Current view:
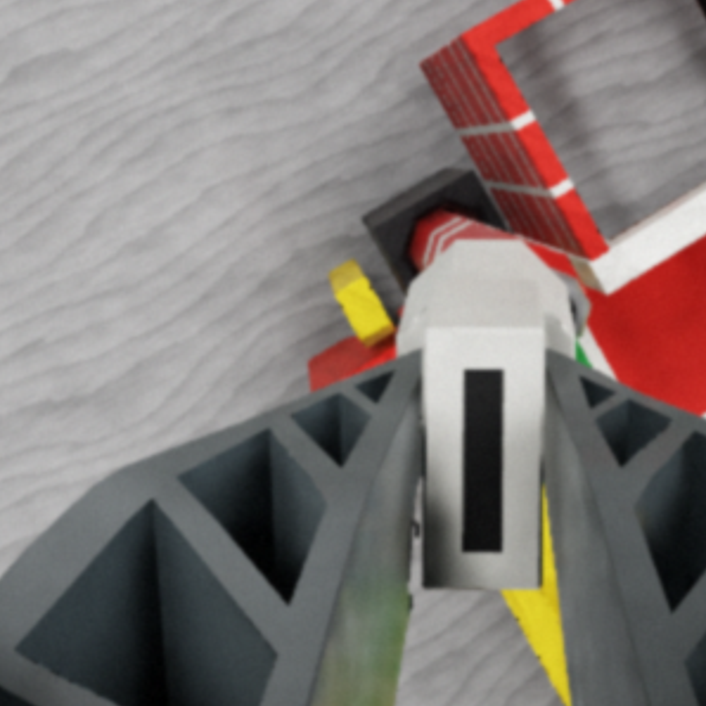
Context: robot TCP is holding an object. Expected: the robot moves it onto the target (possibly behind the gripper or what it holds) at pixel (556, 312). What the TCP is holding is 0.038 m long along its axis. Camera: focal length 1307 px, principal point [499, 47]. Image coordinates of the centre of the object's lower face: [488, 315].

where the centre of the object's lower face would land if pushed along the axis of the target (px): [485, 313]
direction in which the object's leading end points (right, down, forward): [0.00, -0.08, 1.00]
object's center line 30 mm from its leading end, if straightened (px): [543, 361]
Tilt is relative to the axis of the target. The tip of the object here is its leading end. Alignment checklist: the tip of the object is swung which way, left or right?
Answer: right
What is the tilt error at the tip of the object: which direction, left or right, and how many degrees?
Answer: Right, 9°
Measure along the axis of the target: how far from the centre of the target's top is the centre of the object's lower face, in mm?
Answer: Hard to tell from nearly end-on: about 0 to 8 mm. A side view would help.
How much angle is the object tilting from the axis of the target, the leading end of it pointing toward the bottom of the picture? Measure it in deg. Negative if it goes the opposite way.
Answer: -9
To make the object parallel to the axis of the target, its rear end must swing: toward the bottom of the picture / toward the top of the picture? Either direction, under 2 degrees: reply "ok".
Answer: up
